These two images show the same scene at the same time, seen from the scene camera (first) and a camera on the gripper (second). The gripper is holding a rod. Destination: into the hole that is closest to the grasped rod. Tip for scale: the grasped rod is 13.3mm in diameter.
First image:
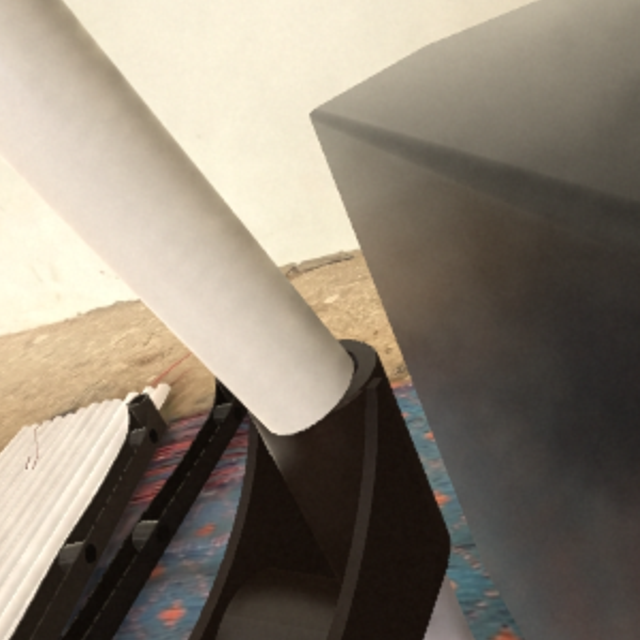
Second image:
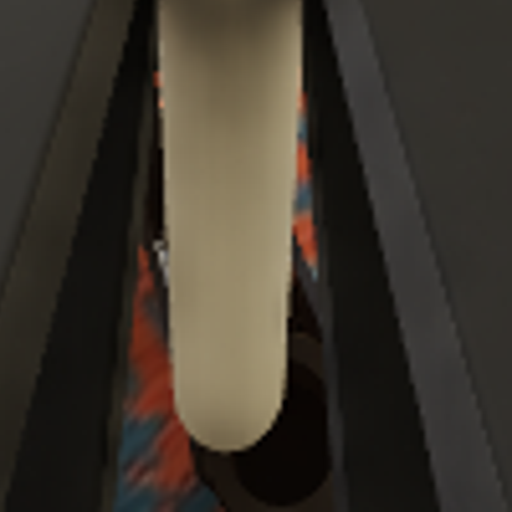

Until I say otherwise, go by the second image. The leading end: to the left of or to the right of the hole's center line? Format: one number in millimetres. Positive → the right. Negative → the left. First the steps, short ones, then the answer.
Leading end at (228, 382), hole at (281, 430)
Gap along the axis ≈ 2.9 mm
Pushed straight in, it lands at (230, 387)
Its miss has a component of 51.8 px to the left
Scale that way ≈ 8.21 px/mm
Offset = 51.8 / 8.21 = 6.3 mm
Final answer: -6.3
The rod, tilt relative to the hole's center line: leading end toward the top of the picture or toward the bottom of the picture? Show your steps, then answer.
Leading end at (228, 382)
50 mm back along its center line: (230, 148)
If it were straight, that would be at (189, 279)
The difference has a component of 134.3 px toward the top of the picture
At about 12.07 px/mm, that's 134.3 / 12.07 = 11.1 mm
Its top leans asin(11.1 / 50) = 13° that way, so its leading end points toward the bottom of the picture
Final answer: Down
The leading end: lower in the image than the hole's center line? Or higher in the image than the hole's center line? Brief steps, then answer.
Leading end at (228, 382), hole at (281, 430)
Gap along the axis ≈ 2.9 mm
Pushed straight in, it lands at (230, 387)
Its miss has a component of 43.7 px toward the top of the picture
Scale that way ≈ 10.63 px/mm
Offset = 43.7 / 10.63 = 4.1 mm
Final answer: Higher
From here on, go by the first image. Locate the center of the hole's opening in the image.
(312, 378)
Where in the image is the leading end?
(308, 390)
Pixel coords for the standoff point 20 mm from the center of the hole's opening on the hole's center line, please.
(252, 251)
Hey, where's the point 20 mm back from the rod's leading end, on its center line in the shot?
(203, 272)
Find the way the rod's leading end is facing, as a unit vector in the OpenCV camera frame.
[0.52, 0.72, 0.46]
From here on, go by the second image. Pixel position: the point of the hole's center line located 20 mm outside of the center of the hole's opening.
(273, 400)
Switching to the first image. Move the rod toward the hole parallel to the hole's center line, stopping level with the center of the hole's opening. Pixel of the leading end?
(317, 408)
